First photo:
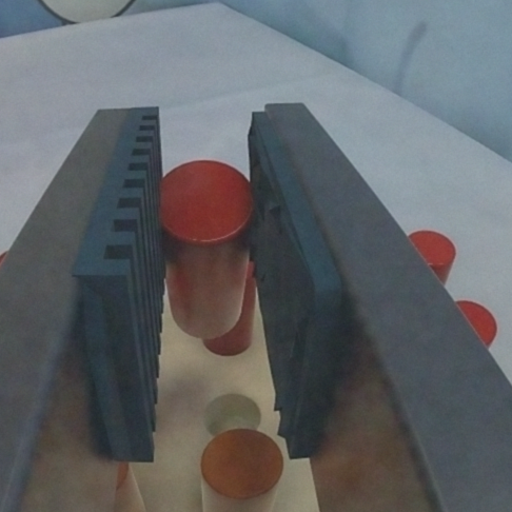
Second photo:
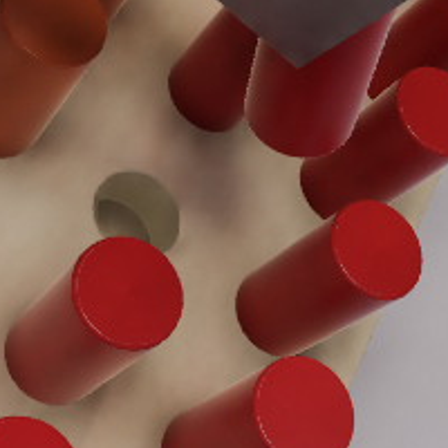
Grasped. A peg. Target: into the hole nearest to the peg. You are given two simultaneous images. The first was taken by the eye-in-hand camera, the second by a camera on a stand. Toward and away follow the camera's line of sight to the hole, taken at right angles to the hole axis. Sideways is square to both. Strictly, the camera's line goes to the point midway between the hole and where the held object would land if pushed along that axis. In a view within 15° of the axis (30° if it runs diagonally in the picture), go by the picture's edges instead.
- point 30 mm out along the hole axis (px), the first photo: (234, 344)
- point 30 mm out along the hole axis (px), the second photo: (225, 129)
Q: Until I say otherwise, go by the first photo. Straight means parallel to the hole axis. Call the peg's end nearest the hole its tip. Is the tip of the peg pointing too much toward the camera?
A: No
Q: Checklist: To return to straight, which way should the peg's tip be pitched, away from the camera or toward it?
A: The tip should be pitched 20° toward the camera.
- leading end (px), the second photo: (298, 114)
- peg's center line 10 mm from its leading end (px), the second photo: (313, 64)
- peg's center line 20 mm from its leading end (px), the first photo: (205, 264)
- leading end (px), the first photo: (206, 307)
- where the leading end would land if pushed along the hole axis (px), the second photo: (189, 211)
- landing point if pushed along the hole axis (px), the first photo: (208, 395)
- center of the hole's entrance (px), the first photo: (232, 416)
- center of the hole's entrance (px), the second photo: (138, 213)
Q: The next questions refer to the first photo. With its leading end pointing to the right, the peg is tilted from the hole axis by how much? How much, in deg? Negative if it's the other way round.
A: -1
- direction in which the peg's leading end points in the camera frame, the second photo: [-0.10, 0.50, 0.86]
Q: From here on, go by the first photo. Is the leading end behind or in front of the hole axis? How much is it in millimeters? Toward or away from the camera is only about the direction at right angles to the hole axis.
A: 6.4 mm behind
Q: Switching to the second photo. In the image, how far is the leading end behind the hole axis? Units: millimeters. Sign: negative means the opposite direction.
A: 7.0
